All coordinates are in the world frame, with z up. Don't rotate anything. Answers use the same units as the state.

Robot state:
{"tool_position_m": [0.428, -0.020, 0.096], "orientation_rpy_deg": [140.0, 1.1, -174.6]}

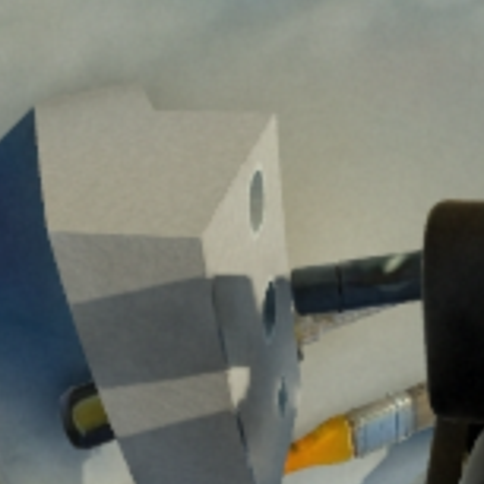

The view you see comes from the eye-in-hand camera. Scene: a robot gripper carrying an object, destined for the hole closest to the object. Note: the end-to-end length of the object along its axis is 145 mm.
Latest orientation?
[140.0, 1.1, -174.6]
